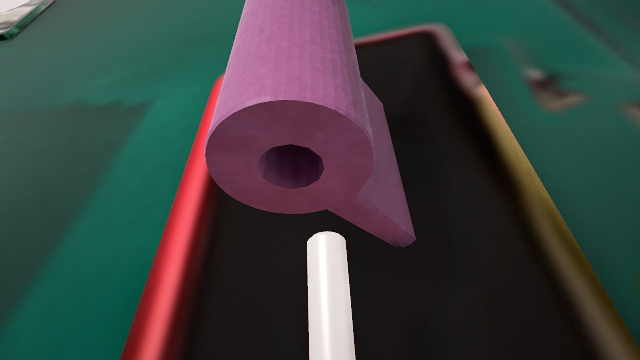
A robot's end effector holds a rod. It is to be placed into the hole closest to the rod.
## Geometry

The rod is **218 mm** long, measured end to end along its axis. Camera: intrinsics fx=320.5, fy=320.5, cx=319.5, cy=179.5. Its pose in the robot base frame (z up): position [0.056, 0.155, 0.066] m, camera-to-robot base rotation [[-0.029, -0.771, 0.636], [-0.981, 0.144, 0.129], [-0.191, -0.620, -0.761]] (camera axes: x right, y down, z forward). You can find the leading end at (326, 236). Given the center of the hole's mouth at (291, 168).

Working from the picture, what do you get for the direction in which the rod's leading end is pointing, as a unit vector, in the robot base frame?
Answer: [0.99, -0.02, 0.16]

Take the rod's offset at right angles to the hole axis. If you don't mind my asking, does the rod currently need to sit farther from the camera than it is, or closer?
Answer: closer

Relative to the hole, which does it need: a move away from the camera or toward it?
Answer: toward

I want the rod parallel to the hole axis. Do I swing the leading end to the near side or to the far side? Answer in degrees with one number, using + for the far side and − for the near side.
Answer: 9

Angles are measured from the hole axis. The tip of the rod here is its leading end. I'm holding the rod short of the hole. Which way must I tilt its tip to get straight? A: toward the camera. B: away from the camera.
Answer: B

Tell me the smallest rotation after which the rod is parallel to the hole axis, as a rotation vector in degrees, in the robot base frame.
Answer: [0, 9, 1]

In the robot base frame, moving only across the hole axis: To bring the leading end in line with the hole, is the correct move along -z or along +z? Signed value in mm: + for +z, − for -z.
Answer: 3.8

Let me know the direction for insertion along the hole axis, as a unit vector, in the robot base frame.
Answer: [1.00, 0.00, 0.00]

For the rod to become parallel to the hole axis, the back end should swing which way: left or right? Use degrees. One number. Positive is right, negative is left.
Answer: -1
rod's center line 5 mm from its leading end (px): (328, 277)
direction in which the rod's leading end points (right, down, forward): [-0.04, -0.86, 0.50]
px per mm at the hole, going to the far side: 5.1
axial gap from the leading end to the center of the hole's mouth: 8.6 mm
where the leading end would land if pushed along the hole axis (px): (323, 181)
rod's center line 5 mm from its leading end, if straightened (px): (327, 275)
